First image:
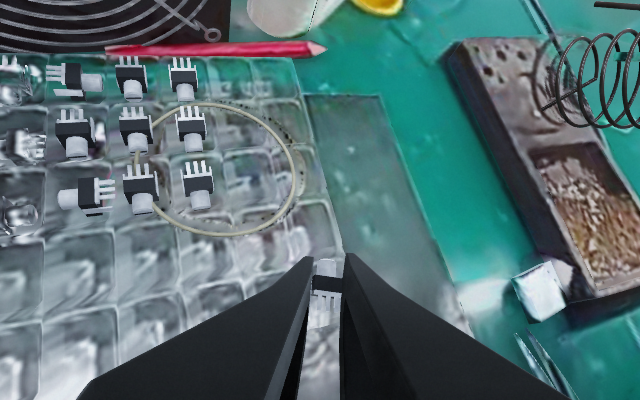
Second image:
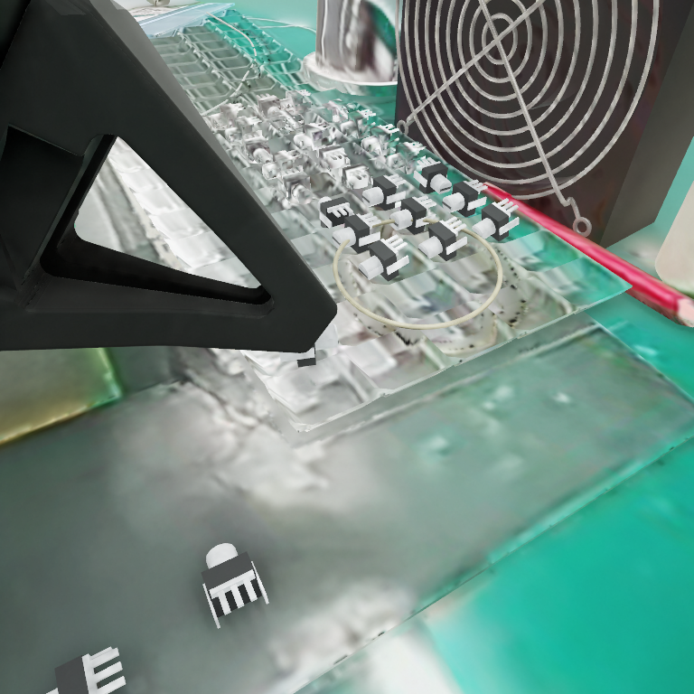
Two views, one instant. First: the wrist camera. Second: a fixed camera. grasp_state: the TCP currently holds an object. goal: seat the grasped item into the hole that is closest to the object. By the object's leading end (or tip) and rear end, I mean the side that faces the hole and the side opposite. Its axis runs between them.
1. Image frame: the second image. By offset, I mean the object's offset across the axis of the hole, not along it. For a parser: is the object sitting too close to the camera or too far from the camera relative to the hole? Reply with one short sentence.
It is too far from the camera.

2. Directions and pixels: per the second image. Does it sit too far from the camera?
Yes.

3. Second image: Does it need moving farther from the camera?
No.

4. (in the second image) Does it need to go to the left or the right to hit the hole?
right

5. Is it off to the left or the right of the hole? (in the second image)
left

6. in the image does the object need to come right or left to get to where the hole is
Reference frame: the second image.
right
